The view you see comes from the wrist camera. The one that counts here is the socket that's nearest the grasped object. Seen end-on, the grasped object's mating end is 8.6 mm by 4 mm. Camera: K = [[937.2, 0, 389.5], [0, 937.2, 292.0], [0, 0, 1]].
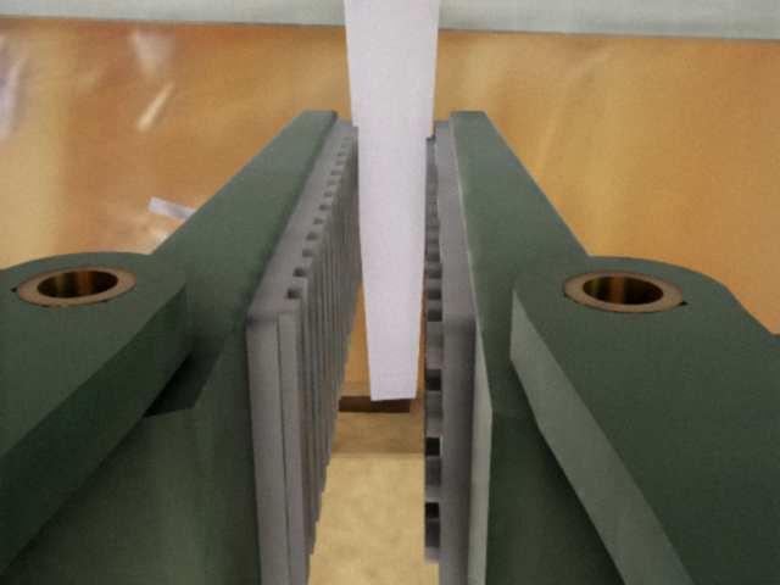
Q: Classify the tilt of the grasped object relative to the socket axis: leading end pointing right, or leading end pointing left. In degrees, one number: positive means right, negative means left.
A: 0
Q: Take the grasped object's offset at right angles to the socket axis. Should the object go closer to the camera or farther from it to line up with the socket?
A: Closer
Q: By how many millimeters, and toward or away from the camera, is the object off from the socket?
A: 2.1 mm away from the camera.
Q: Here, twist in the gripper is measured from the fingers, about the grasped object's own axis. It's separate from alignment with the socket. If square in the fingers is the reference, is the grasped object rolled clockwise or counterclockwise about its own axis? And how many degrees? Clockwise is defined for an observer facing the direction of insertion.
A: clockwise, 1 deg
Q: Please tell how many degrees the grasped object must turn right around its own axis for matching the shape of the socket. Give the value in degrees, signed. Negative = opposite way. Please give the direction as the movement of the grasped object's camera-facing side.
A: 1
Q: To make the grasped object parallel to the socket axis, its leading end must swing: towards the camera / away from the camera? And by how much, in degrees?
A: towards, 4 deg
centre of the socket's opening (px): [372, 404]
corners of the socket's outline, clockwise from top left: [337, 395], [410, 396], [409, 413], [333, 412]
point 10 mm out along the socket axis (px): [371, 337]
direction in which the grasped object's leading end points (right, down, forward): [0.01, 0.94, 0.35]
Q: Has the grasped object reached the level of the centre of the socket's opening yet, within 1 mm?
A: yes
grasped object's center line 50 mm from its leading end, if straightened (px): [389, 30]
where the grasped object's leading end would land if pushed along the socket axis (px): [394, 397]
